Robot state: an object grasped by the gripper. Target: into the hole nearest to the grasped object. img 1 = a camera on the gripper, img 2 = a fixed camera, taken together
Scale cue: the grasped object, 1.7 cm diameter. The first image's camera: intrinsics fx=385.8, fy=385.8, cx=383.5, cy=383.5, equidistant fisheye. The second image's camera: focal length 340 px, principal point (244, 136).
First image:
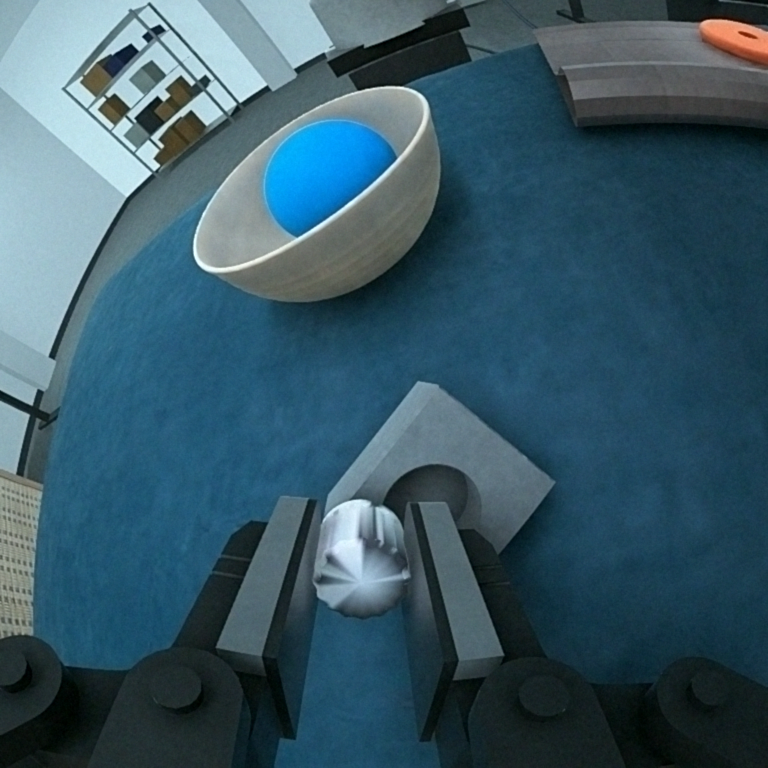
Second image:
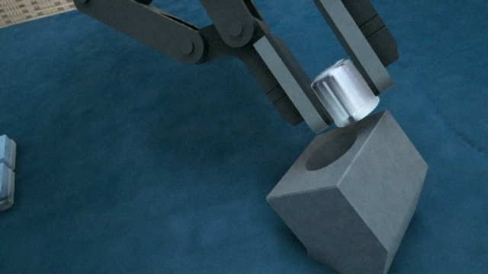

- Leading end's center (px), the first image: (361, 539)
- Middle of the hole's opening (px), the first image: (432, 513)
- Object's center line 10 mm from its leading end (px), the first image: (361, 561)
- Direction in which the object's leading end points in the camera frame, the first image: [-0.06, 0.00, 1.00]
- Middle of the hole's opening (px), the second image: (330, 150)
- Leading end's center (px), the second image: (357, 111)
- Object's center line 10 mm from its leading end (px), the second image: (341, 89)
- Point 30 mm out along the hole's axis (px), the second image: (279, 85)
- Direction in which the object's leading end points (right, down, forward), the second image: [0.62, 0.76, 0.19]
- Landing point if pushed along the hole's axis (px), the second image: (366, 124)
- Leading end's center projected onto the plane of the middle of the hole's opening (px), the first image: (360, 528)
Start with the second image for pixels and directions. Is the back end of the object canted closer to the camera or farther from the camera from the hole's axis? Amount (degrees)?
2 degrees closer
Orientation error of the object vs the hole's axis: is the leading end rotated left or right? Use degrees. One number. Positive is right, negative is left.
-1
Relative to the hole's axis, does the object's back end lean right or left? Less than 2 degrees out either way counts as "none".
none
